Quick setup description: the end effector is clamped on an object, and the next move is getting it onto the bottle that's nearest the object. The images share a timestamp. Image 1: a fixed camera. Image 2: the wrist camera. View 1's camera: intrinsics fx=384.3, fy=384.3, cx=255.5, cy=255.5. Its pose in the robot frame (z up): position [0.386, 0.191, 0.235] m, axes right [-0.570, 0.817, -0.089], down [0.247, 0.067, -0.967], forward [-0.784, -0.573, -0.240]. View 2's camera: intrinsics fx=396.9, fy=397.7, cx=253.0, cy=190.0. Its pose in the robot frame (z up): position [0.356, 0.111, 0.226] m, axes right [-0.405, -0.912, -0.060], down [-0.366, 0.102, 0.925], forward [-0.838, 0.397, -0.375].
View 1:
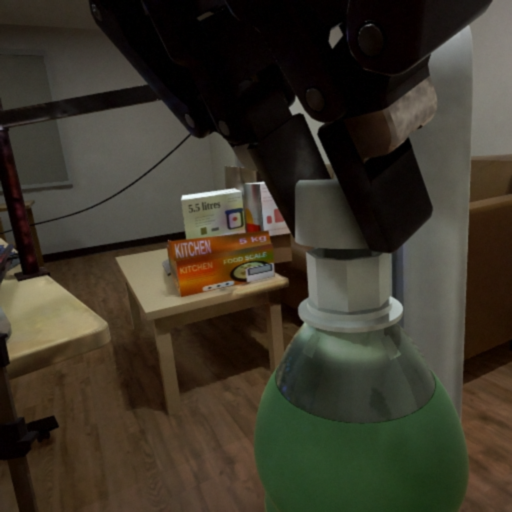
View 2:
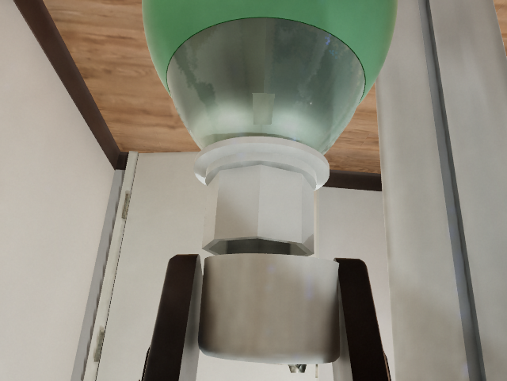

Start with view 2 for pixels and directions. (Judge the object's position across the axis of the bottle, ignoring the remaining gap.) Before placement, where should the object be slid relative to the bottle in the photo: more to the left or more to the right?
It should be slid more to the left.
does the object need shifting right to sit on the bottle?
no
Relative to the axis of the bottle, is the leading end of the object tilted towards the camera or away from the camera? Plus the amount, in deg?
5° towards
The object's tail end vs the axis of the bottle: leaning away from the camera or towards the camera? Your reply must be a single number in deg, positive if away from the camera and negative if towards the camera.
+5
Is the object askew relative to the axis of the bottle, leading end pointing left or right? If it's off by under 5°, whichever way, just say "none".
none
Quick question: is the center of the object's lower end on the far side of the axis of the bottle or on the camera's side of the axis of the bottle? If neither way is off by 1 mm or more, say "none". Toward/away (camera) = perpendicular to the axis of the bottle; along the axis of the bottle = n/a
far side
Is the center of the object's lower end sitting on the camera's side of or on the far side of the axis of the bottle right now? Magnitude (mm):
1.9 mm to the far side
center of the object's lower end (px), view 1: (343, 240)
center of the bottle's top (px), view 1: (346, 249)
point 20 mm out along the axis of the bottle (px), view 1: (344, 183)
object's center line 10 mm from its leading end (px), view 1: (343, 209)
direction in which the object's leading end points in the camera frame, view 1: [0.02, 0.98, 0.19]
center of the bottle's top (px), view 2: (257, 251)
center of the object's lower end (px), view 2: (271, 263)
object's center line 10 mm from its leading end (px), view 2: (270, 310)
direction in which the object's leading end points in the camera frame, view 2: [0.05, -0.95, 0.29]
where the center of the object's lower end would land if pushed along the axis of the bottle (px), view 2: (272, 254)
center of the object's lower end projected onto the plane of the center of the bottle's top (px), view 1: (343, 247)
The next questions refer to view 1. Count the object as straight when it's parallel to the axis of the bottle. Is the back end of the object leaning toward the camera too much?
No
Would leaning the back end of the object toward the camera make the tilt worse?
No
